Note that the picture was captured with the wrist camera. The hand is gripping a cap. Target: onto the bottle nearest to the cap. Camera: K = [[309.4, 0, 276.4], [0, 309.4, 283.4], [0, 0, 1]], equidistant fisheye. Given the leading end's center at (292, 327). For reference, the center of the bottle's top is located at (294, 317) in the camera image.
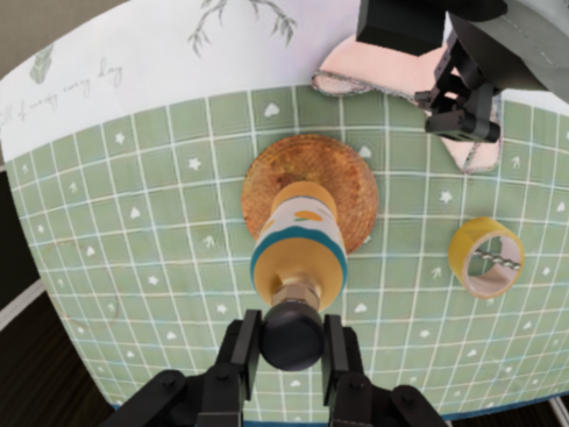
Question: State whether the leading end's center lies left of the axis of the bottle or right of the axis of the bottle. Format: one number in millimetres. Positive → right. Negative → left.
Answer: 0

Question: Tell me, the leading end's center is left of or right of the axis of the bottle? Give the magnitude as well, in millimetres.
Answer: 0 mm

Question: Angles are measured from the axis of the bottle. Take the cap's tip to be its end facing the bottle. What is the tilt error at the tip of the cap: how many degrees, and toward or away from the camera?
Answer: 10° away from the camera

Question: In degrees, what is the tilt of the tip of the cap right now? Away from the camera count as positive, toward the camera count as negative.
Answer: +10°

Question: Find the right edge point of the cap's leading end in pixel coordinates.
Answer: (322, 330)

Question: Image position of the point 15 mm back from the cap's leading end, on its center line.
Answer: (291, 343)

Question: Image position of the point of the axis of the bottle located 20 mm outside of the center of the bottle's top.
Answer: (291, 343)

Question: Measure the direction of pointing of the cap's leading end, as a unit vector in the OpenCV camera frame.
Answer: [0.09, -0.34, 0.94]

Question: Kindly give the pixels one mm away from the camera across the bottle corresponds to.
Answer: 1.6

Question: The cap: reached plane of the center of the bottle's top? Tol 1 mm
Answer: No

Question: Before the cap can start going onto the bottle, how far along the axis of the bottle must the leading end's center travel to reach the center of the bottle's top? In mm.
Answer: 8 mm

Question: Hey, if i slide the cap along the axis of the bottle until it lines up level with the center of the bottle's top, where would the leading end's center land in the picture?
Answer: (293, 317)

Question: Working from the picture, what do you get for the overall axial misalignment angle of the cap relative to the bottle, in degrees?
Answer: 10°
